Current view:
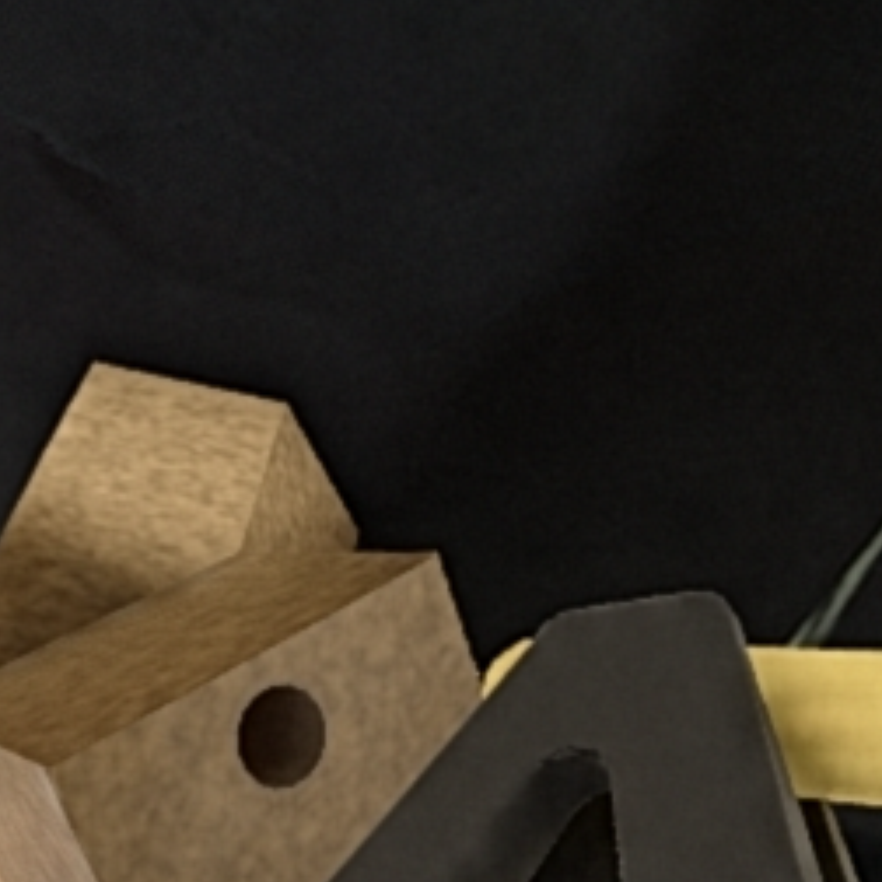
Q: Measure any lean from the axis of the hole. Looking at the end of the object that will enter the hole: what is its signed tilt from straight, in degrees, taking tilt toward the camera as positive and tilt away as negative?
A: 7°

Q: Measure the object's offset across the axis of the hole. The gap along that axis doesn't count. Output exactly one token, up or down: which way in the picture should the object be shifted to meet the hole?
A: down

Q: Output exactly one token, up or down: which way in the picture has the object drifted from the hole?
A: up
